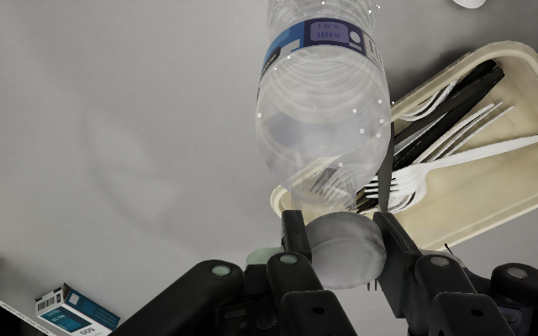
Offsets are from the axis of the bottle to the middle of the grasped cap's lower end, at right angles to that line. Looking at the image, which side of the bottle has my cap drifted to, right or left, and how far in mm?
Right, 5.2 mm
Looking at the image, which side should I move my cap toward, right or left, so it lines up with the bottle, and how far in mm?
Left, 5.2 mm
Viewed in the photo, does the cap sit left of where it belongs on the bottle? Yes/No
No
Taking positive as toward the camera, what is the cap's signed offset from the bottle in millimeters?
-5.7 mm
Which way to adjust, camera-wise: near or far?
Near.
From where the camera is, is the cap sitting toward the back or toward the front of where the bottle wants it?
back
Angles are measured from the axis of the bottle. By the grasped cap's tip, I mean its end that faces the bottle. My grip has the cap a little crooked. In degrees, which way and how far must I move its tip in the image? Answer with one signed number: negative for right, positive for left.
-5°
